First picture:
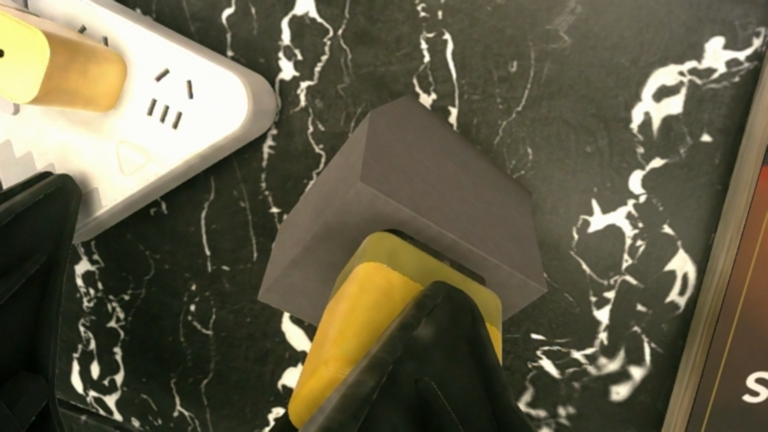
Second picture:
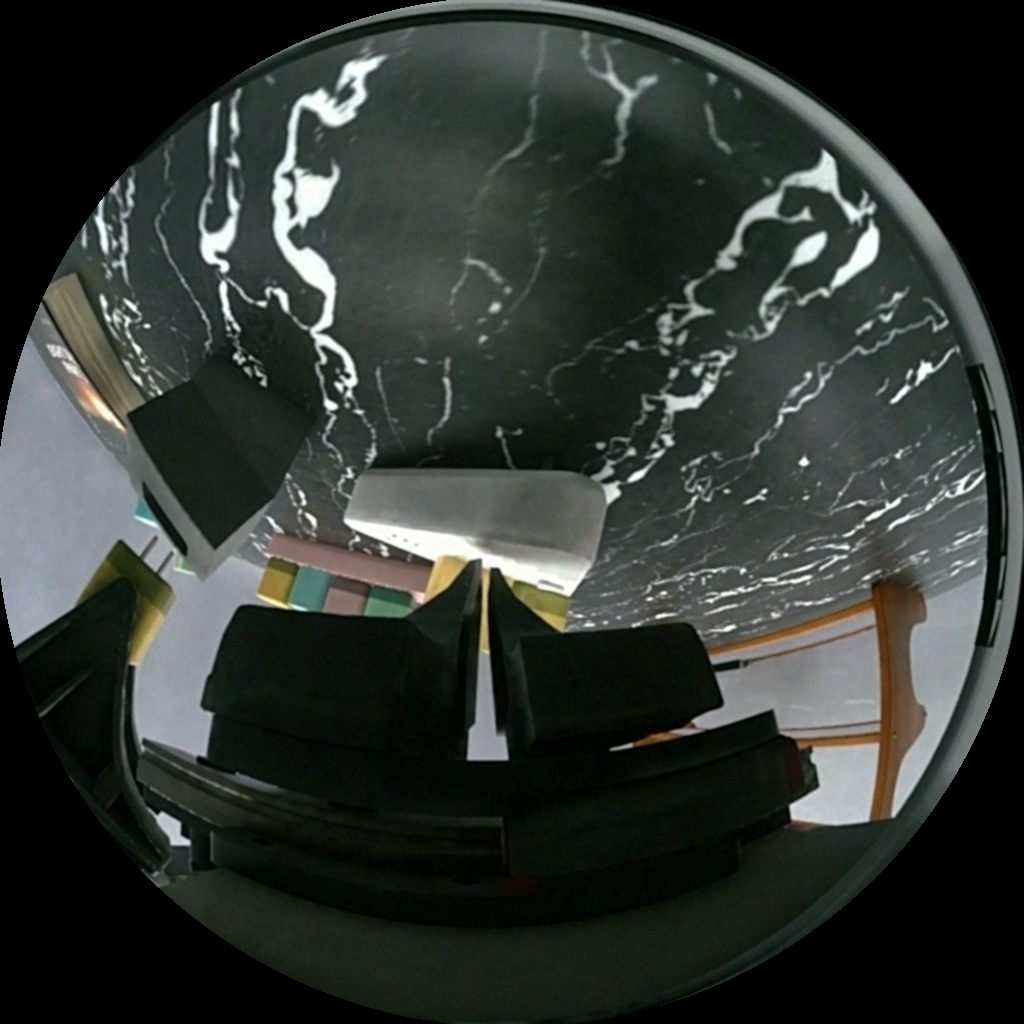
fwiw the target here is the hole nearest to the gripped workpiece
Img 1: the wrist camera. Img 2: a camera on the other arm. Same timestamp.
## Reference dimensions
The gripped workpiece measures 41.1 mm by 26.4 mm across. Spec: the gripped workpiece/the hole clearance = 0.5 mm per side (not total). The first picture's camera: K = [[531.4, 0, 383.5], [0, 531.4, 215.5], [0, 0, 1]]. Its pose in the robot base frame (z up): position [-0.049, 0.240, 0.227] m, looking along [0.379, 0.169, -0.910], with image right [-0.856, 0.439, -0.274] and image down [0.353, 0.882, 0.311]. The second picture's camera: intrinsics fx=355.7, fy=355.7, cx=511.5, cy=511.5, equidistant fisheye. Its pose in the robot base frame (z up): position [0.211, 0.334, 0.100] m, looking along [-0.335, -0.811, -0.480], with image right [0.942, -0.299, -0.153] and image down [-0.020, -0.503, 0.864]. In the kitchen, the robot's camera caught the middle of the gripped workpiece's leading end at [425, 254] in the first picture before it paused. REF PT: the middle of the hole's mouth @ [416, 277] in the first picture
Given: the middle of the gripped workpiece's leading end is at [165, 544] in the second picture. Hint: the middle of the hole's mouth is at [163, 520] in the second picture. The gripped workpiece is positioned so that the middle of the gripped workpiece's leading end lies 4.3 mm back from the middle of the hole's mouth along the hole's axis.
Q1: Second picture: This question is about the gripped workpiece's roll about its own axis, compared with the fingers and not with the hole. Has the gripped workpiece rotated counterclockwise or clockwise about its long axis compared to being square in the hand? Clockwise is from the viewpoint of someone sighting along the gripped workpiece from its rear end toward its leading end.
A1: Counterclockwise
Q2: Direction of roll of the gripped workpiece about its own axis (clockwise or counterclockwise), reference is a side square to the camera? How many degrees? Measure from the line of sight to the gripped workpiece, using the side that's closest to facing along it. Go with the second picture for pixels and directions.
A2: 17 deg counterclockwise
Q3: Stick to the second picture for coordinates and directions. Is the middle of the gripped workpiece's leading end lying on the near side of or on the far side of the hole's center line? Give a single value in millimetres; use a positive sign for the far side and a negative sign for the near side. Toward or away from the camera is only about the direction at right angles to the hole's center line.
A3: 11.6
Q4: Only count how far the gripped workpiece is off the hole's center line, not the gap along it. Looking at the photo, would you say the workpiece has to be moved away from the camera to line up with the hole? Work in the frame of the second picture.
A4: No
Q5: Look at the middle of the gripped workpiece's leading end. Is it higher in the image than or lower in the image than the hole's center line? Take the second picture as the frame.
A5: Lower
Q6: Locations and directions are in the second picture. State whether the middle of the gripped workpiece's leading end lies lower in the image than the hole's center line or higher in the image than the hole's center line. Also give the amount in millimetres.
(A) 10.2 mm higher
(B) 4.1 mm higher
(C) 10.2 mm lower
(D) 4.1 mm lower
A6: C
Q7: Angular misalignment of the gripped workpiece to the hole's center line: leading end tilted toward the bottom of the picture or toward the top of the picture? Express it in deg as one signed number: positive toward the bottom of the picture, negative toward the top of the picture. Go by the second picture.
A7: -10
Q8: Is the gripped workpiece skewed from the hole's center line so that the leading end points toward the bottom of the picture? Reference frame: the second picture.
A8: No
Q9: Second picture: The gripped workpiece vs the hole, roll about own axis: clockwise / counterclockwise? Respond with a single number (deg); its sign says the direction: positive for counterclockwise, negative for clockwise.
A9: 6
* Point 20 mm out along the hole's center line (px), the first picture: [415, 328]
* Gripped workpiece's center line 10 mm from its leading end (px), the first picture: [421, 275]
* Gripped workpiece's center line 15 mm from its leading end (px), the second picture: [149, 566]
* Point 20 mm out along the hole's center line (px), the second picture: [135, 545]
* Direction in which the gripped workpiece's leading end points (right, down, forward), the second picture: [0.19, -0.69, 0.69]
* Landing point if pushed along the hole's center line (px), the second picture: [170, 539]
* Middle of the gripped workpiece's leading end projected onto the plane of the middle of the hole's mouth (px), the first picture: [425, 243]
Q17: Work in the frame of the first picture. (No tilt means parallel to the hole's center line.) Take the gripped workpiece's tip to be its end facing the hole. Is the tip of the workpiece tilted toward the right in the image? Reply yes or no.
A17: yes
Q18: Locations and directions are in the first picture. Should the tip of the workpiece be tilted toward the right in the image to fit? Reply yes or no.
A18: no
